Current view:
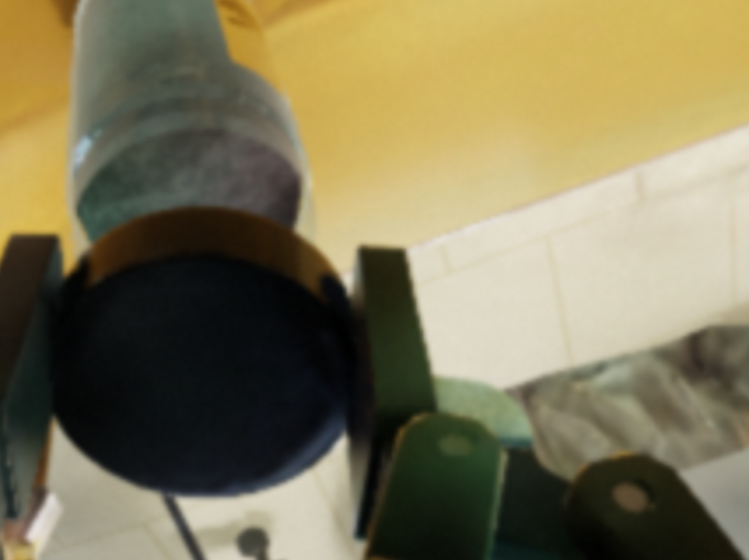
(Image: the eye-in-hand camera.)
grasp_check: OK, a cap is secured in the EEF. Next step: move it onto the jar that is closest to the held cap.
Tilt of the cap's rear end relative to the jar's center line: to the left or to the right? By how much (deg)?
7° left
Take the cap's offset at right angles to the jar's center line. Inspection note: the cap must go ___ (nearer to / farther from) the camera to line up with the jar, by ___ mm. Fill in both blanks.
Nearer to, 5.2 mm
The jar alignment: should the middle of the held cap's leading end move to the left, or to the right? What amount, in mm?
0.7 mm right
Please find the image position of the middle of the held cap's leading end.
[204, 334]
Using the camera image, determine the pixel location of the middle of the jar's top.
[191, 208]
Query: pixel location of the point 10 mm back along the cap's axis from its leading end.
[201, 378]
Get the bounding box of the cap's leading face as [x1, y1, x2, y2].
[55, 204, 354, 442]
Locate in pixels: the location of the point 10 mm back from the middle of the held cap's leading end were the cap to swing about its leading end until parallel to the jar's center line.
[210, 380]
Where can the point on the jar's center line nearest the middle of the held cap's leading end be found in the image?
[205, 306]
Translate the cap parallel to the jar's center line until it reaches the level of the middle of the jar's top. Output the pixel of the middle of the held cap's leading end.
[191, 235]
